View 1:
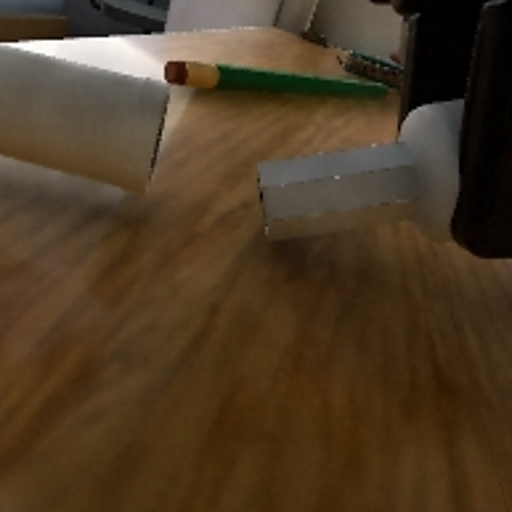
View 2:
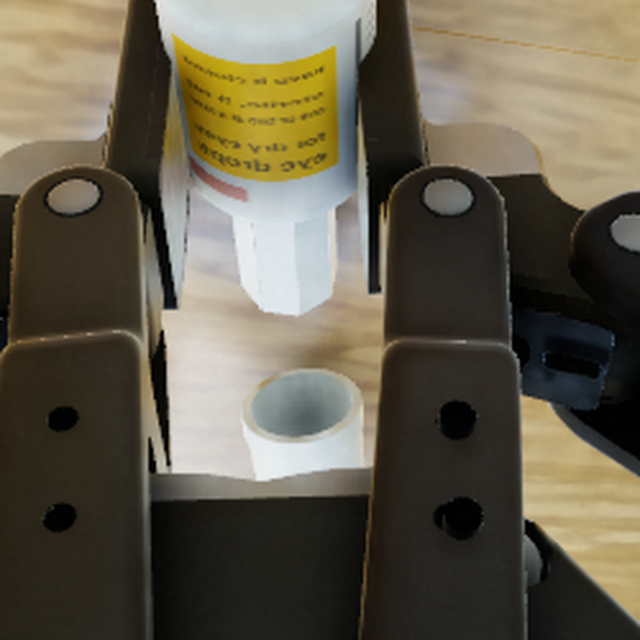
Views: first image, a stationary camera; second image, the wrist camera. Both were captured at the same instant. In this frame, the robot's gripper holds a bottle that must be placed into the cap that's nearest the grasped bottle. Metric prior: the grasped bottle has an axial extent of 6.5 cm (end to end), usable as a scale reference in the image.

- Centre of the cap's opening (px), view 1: (158, 140)
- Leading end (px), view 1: (261, 201)
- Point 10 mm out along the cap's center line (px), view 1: (214, 155)
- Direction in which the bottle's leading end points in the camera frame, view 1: [-0.99, 0.15, 0.01]
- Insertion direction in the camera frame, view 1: [-0.96, -0.22, -0.18]
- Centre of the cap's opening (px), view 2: (301, 403)
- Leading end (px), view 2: (289, 275)
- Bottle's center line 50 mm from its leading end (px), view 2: (270, 43)
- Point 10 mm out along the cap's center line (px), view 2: (294, 353)
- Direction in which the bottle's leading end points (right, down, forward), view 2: [0.00, 0.58, 0.82]
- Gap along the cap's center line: 20.5 mm
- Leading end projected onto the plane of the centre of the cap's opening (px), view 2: (303, 381)
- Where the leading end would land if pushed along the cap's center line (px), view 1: (151, 174)
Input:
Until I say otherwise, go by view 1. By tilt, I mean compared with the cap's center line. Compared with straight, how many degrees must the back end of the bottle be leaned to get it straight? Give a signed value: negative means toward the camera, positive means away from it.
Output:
+9.3°
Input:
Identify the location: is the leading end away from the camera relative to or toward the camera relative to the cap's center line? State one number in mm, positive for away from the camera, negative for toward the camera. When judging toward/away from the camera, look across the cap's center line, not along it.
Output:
0.8
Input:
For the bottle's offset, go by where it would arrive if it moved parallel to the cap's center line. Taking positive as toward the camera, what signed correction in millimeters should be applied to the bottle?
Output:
+0.8 mm
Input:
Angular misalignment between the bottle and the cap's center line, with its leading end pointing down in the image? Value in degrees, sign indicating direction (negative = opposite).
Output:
22.5
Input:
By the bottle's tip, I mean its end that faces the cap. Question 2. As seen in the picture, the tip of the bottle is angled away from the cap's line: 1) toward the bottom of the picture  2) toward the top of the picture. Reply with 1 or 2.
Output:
1
